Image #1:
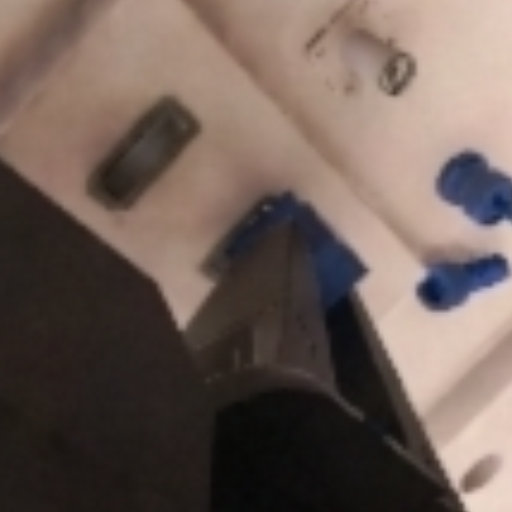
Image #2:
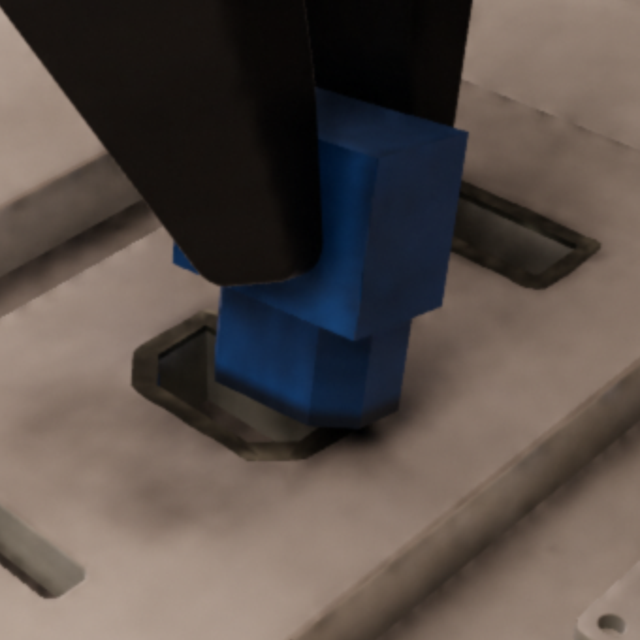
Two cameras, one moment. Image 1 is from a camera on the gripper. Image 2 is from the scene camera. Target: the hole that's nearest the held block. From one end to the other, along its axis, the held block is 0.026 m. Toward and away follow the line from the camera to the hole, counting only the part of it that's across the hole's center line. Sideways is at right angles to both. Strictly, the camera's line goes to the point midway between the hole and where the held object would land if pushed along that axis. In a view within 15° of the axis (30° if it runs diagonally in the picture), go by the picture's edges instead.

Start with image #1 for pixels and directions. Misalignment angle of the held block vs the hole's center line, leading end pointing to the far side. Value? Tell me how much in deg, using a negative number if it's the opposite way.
13

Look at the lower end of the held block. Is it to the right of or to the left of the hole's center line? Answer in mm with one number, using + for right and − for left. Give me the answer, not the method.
5.6

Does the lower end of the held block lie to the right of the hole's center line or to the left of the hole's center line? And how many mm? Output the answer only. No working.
5.6 mm right

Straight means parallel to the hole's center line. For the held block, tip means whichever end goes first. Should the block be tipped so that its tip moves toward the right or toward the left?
Its tip should move toward the left.

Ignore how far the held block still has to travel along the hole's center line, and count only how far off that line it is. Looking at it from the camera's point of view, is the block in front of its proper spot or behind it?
front

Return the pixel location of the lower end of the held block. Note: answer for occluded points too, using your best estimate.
(270, 229)

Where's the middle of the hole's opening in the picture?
(250, 245)

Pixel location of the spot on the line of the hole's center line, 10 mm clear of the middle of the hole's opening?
(273, 270)

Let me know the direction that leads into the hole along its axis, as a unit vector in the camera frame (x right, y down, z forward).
[-0.44, -0.54, 0.72]

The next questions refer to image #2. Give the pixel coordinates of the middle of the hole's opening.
(238, 388)

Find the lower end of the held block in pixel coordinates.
(292, 389)

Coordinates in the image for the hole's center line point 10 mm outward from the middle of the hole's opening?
(237, 301)

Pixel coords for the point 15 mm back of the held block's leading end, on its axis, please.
(310, 233)

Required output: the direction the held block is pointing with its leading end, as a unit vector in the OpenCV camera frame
[-0.05, 0.87, 0.49]

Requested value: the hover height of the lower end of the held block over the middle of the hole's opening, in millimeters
2.3

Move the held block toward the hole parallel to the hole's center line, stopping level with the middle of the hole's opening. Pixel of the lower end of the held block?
(291, 408)

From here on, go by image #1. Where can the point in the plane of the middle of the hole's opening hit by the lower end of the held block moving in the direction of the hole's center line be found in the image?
(265, 224)
